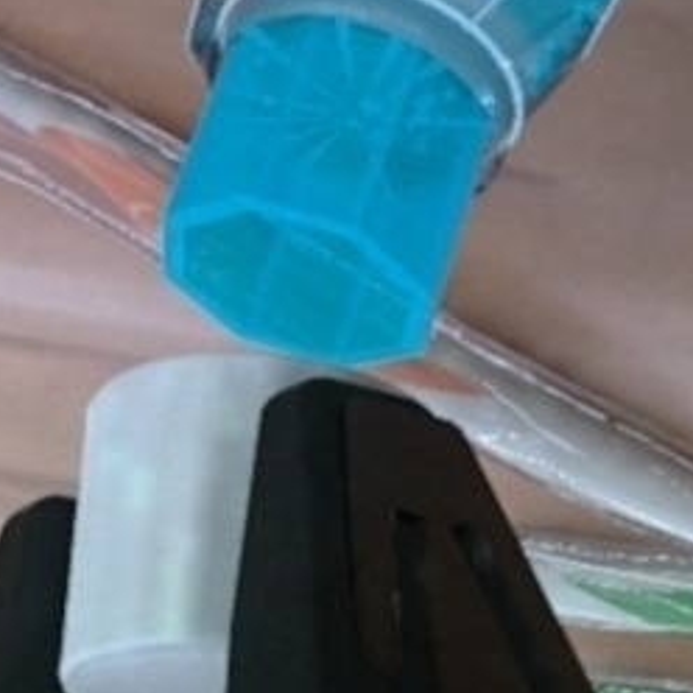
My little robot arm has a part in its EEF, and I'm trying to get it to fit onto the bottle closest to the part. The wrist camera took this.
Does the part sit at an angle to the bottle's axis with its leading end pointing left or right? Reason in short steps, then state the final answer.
Leading end at [271, 432]
10 mm back along its center line: [256, 578]
If it were straight, that would be at [222, 569]
The difference has a component of 34.6 px right
At about 16.3 px/mm, that's 34.6 / 16.3 = 2.1 mm
Its tail end leans asin(2.1 / 10) = 12° that way, so its leading end points left
Answer: left
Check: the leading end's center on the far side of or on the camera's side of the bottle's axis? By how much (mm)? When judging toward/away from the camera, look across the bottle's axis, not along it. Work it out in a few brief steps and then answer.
Leading end at [271, 432], bottle at [294, 286]
Gap along the axis ≈ 5.2 mm
Pushed straight on, it lands at [294, 364]
Its miss has a component of 73.3 px away from the camera
Scale that way ≈ 7.76 px/mm
Offset = 73.3 / 7.76 = 9.4 mm
Answer: far side, 9.4 mm
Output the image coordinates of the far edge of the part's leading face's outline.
[245, 498]
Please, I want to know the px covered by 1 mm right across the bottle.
16.6
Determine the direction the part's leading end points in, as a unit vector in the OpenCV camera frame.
[0.04, -0.92, 0.38]
